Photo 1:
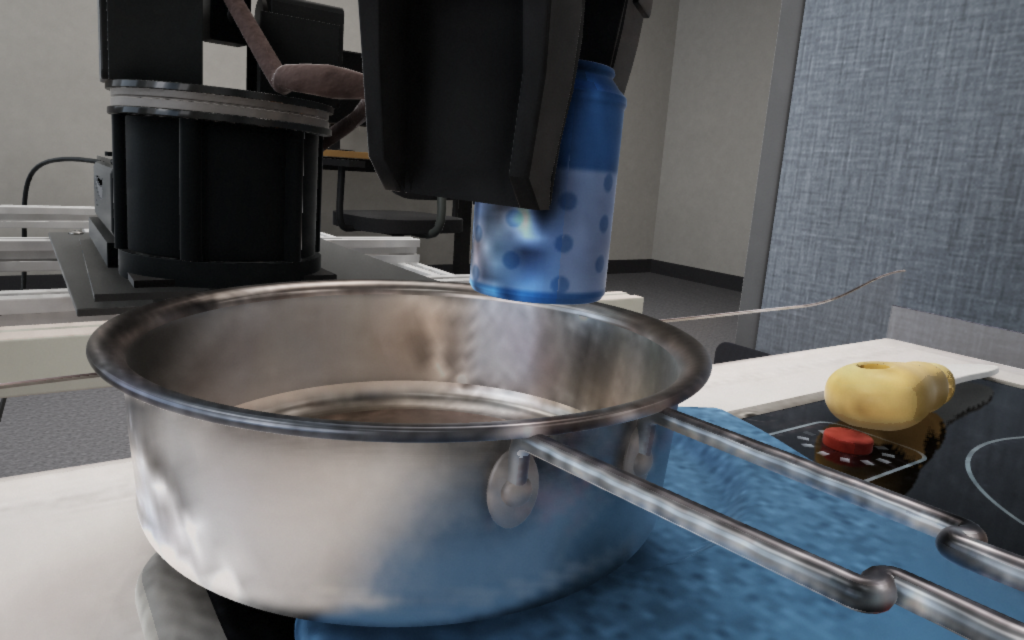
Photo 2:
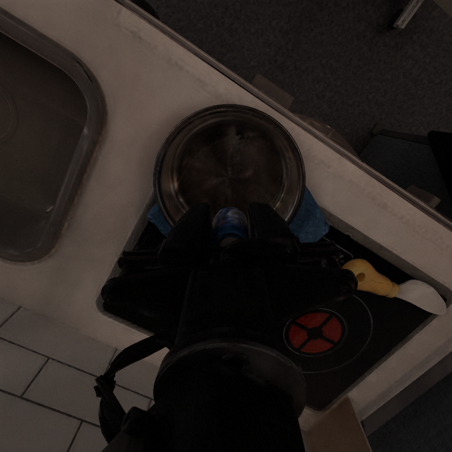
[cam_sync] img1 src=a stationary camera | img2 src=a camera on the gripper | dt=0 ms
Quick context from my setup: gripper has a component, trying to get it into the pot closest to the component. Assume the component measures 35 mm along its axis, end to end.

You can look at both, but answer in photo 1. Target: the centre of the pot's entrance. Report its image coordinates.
(415, 326)
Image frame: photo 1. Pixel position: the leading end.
(536, 292)
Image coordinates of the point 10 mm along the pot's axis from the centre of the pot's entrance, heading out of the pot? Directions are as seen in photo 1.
(417, 269)
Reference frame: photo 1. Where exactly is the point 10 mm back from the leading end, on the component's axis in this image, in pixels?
(541, 229)
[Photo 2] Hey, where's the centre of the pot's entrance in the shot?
(228, 186)
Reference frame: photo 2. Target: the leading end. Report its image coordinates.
(230, 222)
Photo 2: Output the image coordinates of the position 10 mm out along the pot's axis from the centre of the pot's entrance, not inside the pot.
(228, 190)
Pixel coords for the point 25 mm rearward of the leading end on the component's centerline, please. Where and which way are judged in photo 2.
(230, 239)
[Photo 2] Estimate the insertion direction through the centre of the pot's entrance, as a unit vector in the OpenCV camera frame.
[0.02, -0.40, 0.92]
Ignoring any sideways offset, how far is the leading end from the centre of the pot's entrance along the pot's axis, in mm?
8.7 mm
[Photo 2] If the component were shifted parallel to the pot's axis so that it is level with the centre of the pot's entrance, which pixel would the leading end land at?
(230, 217)
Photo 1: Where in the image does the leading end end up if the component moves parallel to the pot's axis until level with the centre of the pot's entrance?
(532, 345)
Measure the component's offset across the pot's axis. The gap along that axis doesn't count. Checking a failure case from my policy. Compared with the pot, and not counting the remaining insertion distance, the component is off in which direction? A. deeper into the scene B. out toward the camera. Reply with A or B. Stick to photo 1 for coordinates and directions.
B
